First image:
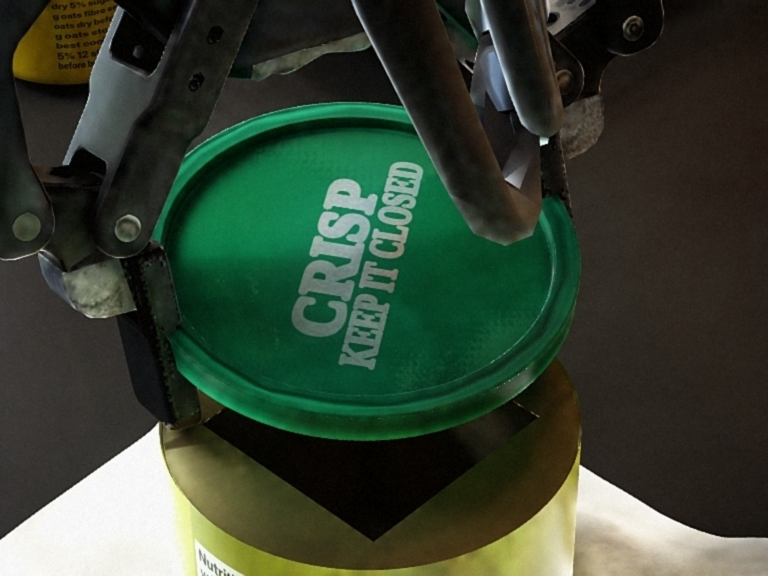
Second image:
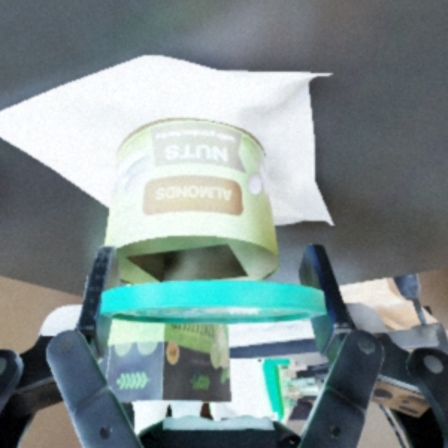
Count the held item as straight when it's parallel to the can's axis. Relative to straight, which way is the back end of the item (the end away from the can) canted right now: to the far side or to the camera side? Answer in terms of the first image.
Camera side
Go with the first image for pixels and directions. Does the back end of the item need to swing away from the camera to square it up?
Yes
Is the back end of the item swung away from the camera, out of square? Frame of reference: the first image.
No
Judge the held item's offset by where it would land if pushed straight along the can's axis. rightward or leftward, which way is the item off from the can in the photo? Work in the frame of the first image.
leftward
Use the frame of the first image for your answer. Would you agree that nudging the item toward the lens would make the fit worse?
No
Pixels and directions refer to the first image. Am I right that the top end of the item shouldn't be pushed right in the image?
Yes
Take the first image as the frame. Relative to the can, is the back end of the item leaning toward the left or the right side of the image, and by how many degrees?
Toward the right side, 3 degrees
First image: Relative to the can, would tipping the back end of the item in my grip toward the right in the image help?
No
